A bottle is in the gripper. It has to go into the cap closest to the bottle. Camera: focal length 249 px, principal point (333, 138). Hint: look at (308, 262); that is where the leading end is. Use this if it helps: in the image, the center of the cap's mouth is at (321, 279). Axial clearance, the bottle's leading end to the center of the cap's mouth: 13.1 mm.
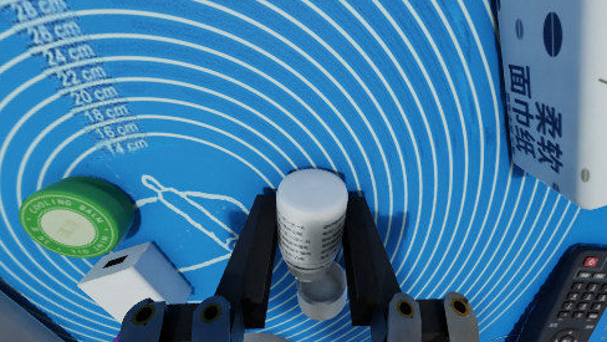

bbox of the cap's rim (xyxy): [299, 261, 343, 301]
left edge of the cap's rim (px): (299, 282)
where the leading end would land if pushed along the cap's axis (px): (309, 277)
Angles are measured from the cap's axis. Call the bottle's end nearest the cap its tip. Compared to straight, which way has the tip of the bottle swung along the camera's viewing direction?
Away from the camera
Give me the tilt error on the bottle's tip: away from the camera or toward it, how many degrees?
Away from the camera, 4.7°
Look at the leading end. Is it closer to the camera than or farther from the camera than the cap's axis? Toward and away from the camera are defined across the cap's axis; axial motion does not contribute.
farther
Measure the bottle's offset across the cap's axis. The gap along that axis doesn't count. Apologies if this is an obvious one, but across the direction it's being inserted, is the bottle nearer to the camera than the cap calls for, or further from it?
further
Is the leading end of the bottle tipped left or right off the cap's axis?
left
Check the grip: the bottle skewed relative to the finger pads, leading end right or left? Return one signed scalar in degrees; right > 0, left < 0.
0.1
